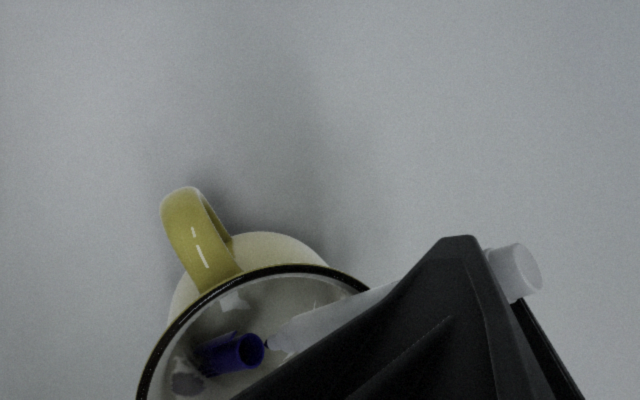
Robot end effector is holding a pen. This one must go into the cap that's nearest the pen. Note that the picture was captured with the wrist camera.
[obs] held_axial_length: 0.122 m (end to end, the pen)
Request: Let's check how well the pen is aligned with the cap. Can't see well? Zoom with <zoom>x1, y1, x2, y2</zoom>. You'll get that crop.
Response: <zoom>230, 290, 330, 390</zoom>
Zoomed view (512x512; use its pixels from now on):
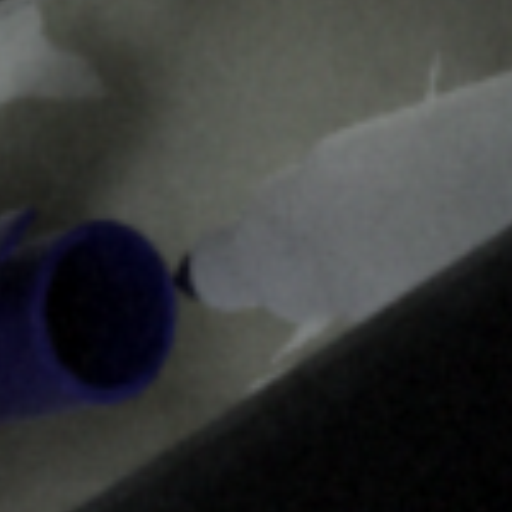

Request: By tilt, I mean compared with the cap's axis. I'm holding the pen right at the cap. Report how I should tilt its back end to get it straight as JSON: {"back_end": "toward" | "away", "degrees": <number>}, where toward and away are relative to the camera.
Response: {"back_end": "away", "degrees": 4.6}

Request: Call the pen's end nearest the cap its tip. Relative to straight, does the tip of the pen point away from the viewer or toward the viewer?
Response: away

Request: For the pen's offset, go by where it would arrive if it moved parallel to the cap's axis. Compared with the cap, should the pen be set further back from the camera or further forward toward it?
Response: Further forward

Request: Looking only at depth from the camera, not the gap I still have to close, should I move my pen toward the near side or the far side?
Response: Toward the near side.
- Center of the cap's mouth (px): (107, 309)
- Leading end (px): (179, 280)
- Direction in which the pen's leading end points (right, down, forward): [-0.63, 0.42, 0.66]
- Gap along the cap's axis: 0.55 cm
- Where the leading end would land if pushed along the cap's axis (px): (144, 290)
